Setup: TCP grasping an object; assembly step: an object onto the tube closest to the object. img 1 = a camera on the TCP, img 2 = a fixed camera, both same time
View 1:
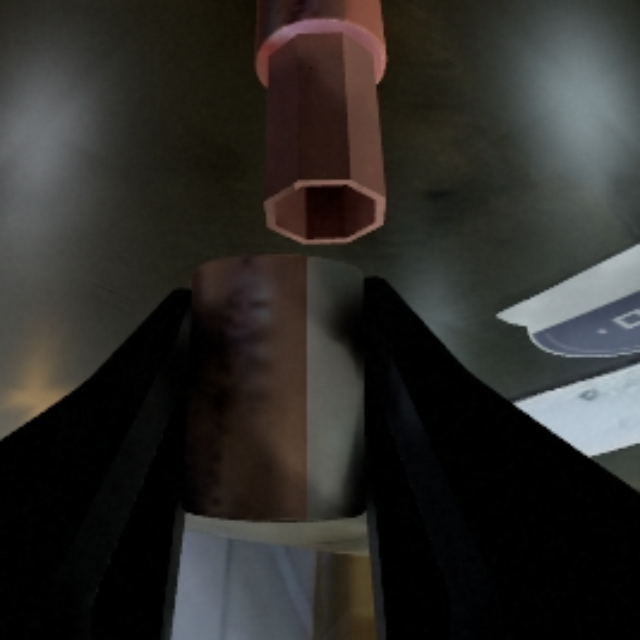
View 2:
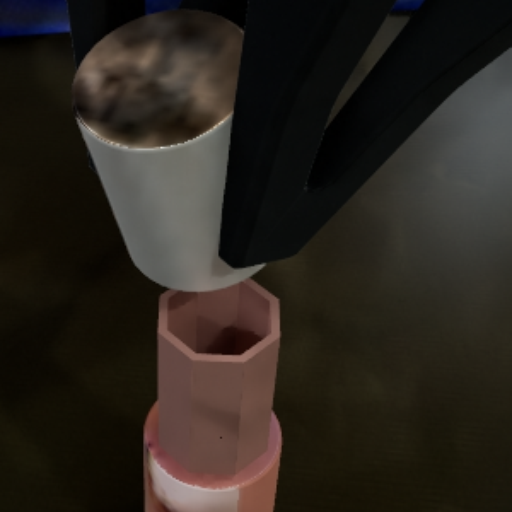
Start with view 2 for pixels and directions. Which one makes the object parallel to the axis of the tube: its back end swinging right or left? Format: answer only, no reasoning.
Right
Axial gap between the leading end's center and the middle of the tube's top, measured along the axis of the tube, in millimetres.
13 mm
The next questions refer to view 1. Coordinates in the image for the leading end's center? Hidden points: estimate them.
(277, 274)
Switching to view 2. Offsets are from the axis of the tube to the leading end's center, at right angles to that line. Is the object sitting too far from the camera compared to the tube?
Yes
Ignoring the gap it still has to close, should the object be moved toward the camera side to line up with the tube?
Yes
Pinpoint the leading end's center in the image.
(205, 226)
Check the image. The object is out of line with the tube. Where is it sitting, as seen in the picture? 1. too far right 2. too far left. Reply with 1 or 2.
2
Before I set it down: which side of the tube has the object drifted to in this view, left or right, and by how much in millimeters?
Left, 3 millimeters
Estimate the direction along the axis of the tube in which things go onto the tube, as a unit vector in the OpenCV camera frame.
[0.12, 0.68, 0.72]
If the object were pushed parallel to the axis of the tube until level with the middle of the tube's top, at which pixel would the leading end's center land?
(203, 280)
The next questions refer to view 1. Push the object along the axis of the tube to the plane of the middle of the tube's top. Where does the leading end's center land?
(278, 202)
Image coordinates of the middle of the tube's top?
(325, 213)
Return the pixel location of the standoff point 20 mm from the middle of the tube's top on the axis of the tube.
(328, 326)
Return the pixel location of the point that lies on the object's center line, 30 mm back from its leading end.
(274, 475)
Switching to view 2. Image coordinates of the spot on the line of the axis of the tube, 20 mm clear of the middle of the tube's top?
(223, 228)
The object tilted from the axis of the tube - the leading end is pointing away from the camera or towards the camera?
Away
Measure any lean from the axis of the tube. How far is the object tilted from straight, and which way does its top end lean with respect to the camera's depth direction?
10 degrees, top end toward the camera
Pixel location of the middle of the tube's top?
(218, 315)
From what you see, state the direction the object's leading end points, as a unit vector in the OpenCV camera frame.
[0.33, 0.55, 0.77]
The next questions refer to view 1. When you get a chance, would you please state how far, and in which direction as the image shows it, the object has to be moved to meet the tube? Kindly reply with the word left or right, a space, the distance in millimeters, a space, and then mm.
right 8 mm
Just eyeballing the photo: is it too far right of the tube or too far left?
It's too far left.
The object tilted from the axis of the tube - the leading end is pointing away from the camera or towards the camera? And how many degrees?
Towards, 14 deg
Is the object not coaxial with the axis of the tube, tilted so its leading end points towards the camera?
Yes
